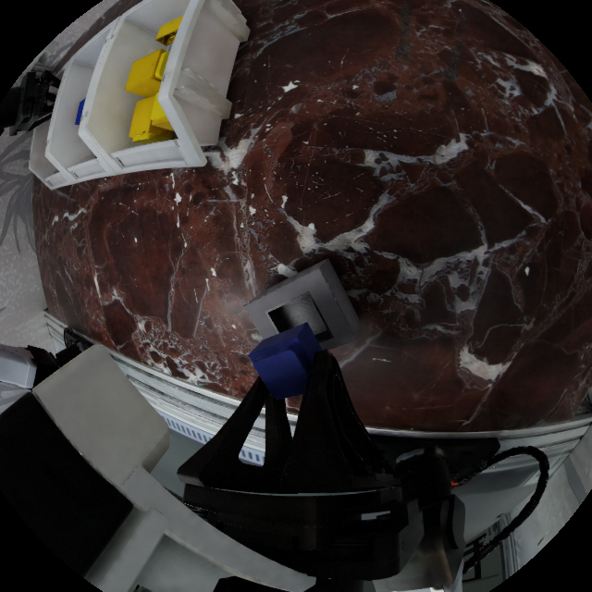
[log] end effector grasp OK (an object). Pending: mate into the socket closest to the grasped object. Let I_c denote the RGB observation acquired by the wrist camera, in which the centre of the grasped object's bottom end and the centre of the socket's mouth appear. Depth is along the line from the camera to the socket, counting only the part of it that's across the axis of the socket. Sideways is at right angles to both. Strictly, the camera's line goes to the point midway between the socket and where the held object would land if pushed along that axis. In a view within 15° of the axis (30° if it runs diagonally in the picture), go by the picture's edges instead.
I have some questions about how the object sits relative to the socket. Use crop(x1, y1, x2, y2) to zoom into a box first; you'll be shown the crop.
crop(230, 300, 370, 440)
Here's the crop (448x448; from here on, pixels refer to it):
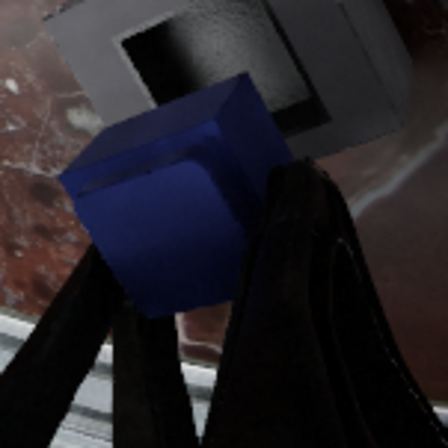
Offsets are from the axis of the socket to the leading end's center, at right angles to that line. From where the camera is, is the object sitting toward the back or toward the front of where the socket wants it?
back
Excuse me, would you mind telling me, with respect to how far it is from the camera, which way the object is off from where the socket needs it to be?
Too far from the camera
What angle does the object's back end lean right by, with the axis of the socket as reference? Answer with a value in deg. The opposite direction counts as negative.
-2
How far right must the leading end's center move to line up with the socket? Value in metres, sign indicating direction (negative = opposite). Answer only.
-0.0084
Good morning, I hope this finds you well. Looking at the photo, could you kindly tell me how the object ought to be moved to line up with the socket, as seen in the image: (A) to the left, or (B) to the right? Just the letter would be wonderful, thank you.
A
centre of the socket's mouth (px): x=219, y=79
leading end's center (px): x=213, y=173
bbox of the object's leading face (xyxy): [102, 70, 327, 261]
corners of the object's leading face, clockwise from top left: x=102, y=128, x=247, y=70, x=327, y=218, x=183, y=261
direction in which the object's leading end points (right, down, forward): [0.29, -0.28, 0.91]
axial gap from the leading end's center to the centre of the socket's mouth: 0.0277 m
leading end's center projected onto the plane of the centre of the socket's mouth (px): x=248, y=107
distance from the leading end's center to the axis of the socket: 0.0088 m
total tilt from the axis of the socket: 2°
